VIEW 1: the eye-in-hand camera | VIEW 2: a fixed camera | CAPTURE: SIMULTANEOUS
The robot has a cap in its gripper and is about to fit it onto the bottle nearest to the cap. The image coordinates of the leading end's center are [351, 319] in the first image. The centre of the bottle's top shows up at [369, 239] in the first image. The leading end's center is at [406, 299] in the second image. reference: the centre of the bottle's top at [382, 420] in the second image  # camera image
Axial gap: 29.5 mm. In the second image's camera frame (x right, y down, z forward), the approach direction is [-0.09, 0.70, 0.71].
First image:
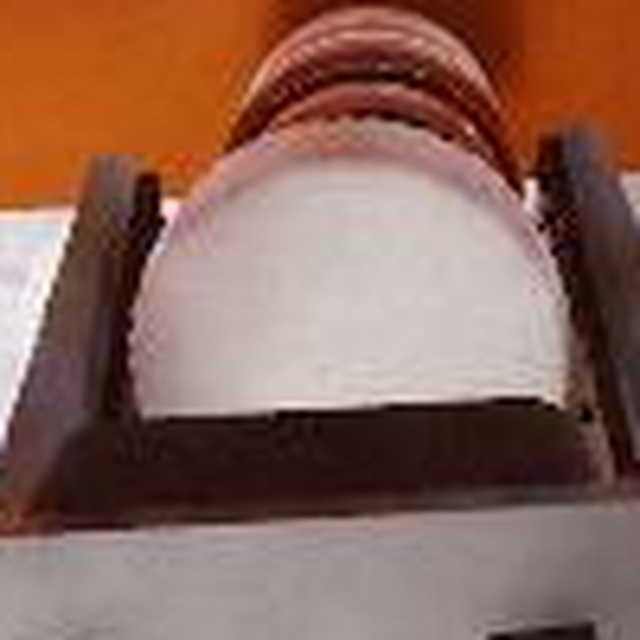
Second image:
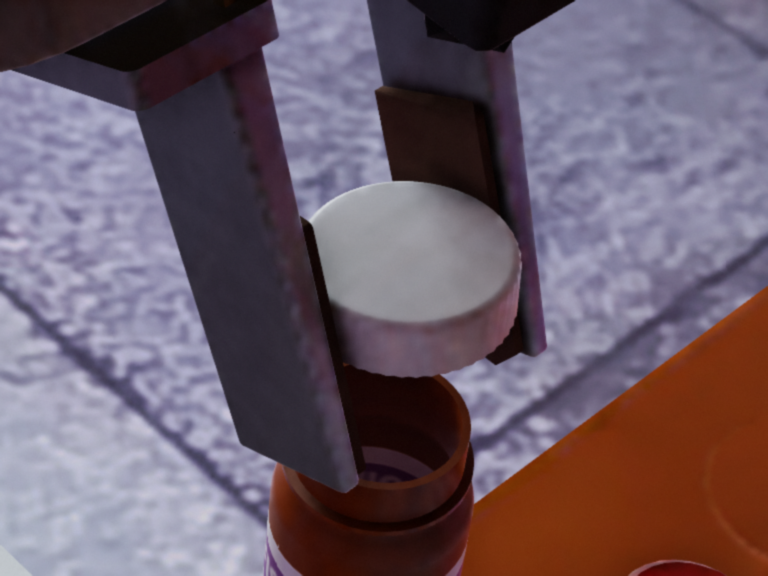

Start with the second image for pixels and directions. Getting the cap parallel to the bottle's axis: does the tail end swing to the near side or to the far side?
near side
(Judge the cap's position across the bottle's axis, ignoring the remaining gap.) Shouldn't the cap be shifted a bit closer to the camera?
Yes
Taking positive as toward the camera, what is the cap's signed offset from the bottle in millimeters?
-1.3 mm
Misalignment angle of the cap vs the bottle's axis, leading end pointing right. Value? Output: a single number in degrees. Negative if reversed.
3.6
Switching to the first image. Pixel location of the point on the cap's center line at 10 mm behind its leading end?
[350, 363]
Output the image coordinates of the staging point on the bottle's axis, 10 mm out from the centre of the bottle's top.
[369, 263]
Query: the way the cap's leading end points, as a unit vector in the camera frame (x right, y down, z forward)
[0.02, -0.32, 0.95]
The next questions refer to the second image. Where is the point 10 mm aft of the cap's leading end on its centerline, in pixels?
[408, 253]
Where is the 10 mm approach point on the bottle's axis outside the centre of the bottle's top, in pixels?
[388, 382]
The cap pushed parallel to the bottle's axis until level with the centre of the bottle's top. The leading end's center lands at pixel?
[389, 415]
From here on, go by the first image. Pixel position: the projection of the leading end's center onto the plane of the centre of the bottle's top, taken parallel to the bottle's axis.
[354, 240]
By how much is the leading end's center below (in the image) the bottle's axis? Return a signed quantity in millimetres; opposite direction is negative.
0.1
